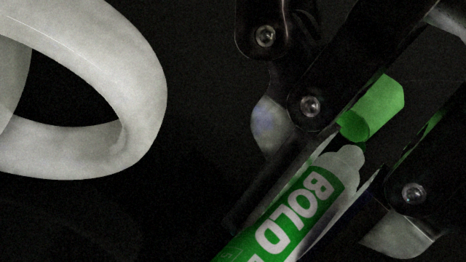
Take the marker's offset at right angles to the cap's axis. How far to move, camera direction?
3.6 mm away from the camera.
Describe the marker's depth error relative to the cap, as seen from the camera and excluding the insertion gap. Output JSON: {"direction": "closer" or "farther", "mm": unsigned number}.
{"direction": "closer", "mm": 3.6}
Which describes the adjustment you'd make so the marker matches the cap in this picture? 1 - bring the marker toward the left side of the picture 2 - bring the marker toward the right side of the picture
1
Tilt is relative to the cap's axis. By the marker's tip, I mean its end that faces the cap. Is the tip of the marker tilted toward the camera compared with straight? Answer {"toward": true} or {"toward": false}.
{"toward": false}
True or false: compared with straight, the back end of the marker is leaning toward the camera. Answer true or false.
true
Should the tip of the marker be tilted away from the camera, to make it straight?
No
